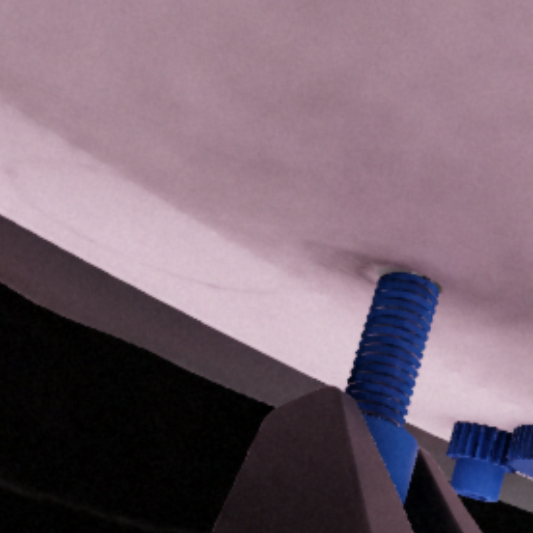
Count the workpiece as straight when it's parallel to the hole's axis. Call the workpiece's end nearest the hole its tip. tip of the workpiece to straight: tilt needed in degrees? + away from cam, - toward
-11°

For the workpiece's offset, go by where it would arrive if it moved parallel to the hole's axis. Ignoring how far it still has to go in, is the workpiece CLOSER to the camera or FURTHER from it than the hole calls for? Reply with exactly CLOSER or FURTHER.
CLOSER

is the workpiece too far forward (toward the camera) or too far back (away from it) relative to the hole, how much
too far forward, 2.6 mm
